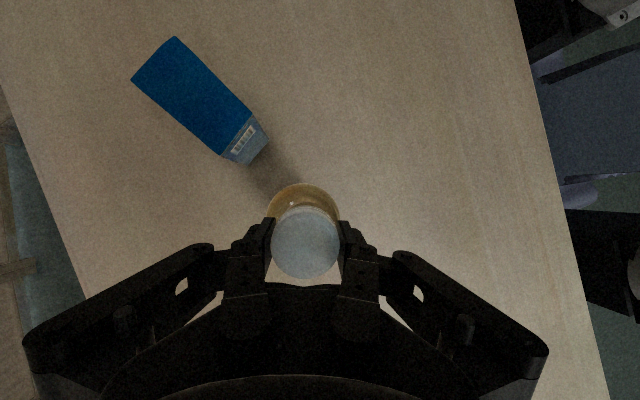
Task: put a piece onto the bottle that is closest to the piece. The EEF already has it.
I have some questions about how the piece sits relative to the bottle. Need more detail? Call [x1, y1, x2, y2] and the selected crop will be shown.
[230, 180, 350, 300]
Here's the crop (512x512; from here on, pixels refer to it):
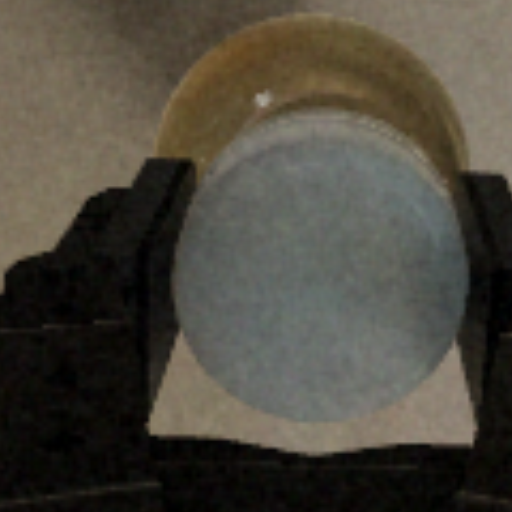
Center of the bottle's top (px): (329, 207)
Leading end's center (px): (322, 241)
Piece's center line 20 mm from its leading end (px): (321, 288)
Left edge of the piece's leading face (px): (185, 241)
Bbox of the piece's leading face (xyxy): [185, 107, 457, 370]
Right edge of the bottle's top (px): (441, 205)
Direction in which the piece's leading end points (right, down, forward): [-0.05, -0.16, 0.99]
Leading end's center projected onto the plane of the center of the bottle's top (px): (320, 235)
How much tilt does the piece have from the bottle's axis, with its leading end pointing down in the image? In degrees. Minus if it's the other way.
-7
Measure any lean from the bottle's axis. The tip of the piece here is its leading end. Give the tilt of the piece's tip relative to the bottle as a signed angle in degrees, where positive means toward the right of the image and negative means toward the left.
+4°
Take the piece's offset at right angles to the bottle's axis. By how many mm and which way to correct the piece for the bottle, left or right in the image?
1.4 mm right
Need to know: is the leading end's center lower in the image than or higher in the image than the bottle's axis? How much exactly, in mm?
Lower, 4.4 mm
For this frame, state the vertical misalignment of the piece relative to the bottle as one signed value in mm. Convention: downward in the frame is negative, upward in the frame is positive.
-4.4 mm
